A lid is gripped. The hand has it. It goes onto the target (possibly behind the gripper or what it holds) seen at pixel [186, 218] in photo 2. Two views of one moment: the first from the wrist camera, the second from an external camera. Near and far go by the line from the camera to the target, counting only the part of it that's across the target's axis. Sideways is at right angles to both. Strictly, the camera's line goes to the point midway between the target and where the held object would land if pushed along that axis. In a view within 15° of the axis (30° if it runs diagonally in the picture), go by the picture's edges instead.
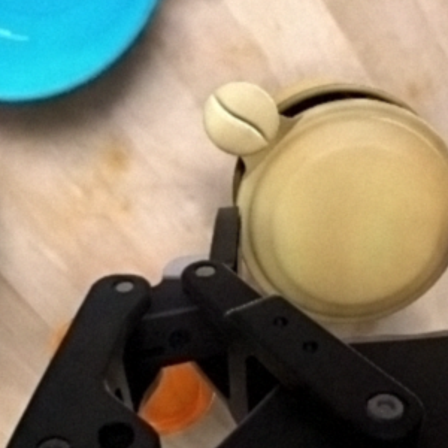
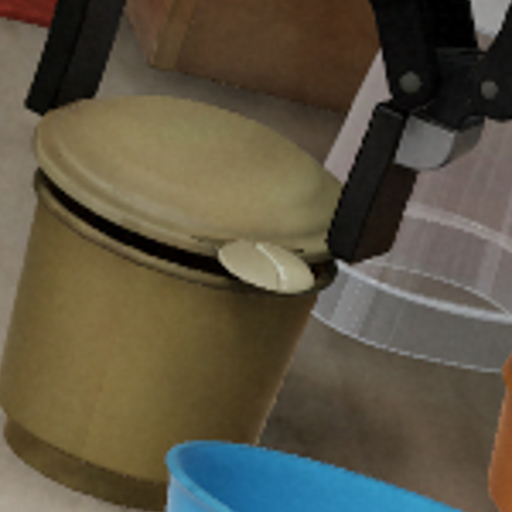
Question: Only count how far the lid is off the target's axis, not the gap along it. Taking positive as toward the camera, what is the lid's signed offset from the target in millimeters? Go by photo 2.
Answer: -6.5 mm

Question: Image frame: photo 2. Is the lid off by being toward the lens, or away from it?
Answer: Away from the lens, 6.5 mm.

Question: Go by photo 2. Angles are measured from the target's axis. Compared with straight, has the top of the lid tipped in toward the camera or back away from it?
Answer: It has tipped 5 degrees in toward the camera.

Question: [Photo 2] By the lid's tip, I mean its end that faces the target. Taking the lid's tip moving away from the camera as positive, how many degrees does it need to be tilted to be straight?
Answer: -5°
